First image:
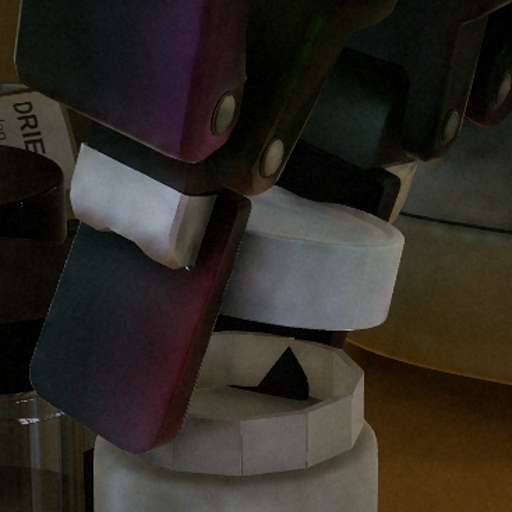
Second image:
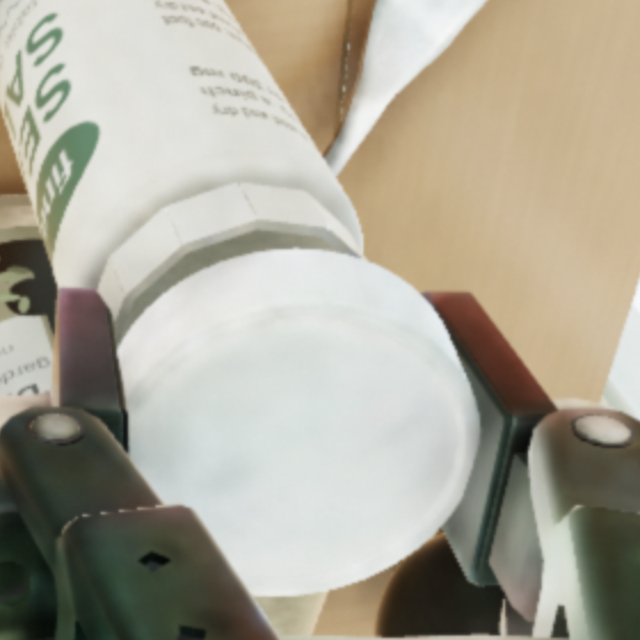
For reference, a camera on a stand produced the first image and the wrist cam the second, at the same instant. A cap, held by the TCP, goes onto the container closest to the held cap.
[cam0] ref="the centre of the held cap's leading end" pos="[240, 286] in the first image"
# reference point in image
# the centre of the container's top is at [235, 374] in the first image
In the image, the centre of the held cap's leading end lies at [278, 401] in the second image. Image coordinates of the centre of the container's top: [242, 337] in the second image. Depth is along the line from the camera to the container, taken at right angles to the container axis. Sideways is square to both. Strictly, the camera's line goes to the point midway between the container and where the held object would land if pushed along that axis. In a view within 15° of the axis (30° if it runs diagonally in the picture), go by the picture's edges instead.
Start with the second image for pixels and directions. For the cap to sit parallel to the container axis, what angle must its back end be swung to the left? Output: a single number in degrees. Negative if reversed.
-7

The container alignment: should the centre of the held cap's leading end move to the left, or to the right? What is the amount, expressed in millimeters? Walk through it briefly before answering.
Leading end at [278, 401], container at [242, 337]
Gap along the axis ≈ 13.1 mm
Pushed straight on, it lands at [244, 332]
Its miss has a component of 4.0 px to the right
Scale that way ≈ 8.01 px/mm
Offset = 4.0 / 8.01 = 0.5 mm
Answer: 0.5 mm left

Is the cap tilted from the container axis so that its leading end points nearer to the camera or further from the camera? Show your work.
If it were straight, the cap would be seen about 48° from end-on
It's seen about 36° from end-on
Its back end leans 48 - 36 = 12° nearer to the camera, so its leading end points further from the camera
Answer: Further
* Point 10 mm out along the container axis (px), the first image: [235, 307]
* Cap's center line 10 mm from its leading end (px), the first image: [255, 217]
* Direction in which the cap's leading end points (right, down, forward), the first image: [-0.21, 0.96, 0.19]
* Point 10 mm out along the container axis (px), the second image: [267, 389]
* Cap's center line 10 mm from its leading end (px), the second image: [290, 452]
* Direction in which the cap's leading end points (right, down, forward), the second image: [0.01, -0.58, 0.81]
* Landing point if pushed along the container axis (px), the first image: [240, 375]
